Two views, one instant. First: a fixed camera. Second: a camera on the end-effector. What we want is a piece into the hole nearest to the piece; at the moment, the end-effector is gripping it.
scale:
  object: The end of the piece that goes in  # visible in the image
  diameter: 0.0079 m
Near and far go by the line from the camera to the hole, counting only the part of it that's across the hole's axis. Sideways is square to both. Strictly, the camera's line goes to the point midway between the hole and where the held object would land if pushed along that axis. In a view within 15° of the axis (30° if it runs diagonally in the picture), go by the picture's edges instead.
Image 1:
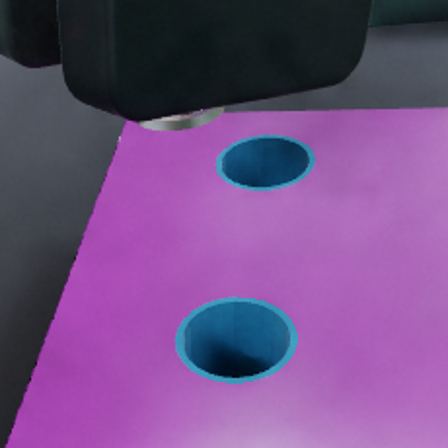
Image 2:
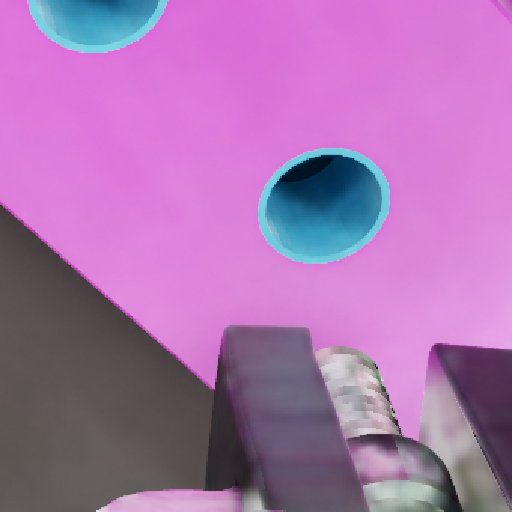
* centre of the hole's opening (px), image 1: [235, 338]
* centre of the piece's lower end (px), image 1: [178, 110]
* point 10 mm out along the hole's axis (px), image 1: [235, 267]
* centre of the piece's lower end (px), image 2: [335, 385]
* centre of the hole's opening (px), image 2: [323, 206]
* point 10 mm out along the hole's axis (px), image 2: [350, 263]
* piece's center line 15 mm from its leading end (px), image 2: [369, 491]
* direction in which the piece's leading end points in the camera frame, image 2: [-0.04, -0.36, 0.93]
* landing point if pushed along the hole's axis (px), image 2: [269, 226]
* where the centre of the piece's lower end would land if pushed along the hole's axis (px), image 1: [190, 321]
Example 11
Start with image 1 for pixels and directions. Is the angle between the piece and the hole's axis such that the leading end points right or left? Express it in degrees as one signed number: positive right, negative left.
0
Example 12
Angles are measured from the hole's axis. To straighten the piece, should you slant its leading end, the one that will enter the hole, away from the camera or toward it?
away
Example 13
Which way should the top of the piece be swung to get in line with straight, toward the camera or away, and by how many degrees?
Toward the camera, 6°
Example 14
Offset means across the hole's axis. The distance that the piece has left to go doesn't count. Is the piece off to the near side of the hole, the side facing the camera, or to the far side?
far
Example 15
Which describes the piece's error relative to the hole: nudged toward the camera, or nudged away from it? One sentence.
It's nudged away from the camera.
